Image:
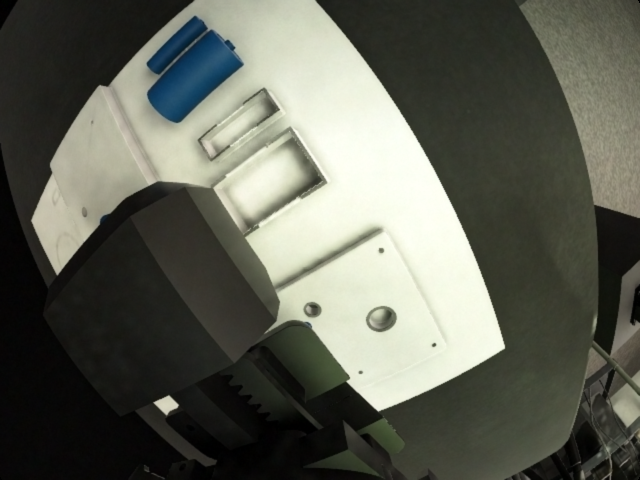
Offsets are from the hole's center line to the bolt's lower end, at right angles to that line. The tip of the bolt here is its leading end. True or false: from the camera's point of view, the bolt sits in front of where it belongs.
False

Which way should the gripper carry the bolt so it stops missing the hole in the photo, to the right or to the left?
It should carry it to the right.
